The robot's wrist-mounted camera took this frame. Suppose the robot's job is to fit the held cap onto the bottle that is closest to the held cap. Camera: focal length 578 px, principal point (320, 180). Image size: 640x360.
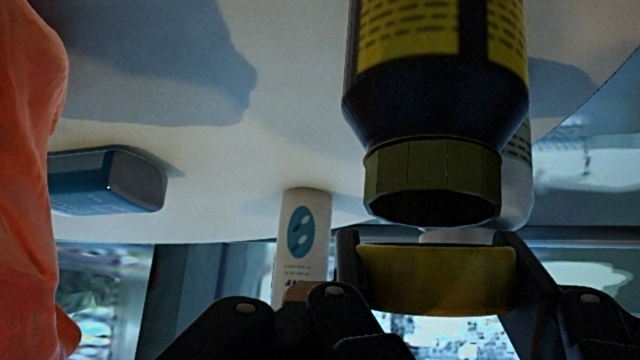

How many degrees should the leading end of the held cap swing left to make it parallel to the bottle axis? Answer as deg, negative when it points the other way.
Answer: 0
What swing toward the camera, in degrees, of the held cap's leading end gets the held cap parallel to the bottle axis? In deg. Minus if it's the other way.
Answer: -16
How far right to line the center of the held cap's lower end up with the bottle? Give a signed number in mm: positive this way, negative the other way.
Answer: -0.5
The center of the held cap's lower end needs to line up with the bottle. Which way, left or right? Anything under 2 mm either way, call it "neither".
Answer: neither
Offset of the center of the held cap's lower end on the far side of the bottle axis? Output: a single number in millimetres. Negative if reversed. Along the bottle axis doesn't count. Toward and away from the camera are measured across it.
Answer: 3.5
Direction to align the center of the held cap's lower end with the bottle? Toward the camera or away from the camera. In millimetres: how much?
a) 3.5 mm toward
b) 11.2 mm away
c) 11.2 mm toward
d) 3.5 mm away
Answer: a
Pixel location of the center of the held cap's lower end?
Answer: (432, 243)
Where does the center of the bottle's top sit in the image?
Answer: (431, 210)
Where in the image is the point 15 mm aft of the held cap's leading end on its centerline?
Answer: (432, 301)
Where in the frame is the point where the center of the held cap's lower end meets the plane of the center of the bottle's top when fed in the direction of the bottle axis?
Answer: (433, 214)
